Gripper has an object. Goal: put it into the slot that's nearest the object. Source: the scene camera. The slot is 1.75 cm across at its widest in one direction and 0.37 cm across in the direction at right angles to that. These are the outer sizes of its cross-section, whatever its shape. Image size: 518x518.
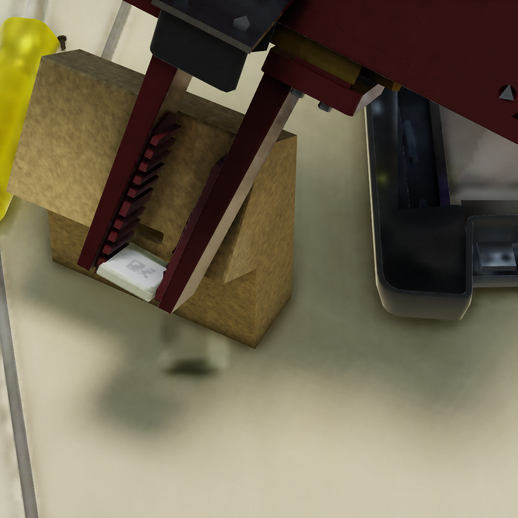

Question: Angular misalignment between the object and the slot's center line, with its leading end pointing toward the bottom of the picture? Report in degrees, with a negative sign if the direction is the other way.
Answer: -6

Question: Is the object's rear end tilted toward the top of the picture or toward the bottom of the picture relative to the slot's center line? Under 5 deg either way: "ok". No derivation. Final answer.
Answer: Down

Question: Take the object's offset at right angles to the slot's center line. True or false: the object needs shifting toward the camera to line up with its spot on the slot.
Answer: False

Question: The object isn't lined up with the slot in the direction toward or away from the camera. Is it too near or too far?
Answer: Too near

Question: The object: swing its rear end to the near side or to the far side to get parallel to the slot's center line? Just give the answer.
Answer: Far side

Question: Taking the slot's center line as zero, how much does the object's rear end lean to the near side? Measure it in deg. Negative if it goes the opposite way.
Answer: 4

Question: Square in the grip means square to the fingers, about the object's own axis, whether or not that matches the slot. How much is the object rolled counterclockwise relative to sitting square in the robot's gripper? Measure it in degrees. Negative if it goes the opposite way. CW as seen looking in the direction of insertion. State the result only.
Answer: -1

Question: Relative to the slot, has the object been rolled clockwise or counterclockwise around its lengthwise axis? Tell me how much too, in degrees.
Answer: 9 deg clockwise

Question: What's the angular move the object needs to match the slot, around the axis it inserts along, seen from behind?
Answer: 9 degrees counterclockwise
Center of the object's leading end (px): [154, 259]
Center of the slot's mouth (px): [136, 228]
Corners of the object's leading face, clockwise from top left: [130, 241], [181, 269], [177, 278], [126, 249]
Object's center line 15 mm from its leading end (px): [136, 273]
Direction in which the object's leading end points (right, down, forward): [0.28, -0.25, 0.93]
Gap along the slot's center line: 0.8 cm
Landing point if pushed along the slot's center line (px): [165, 254]
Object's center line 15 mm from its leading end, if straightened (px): [130, 269]
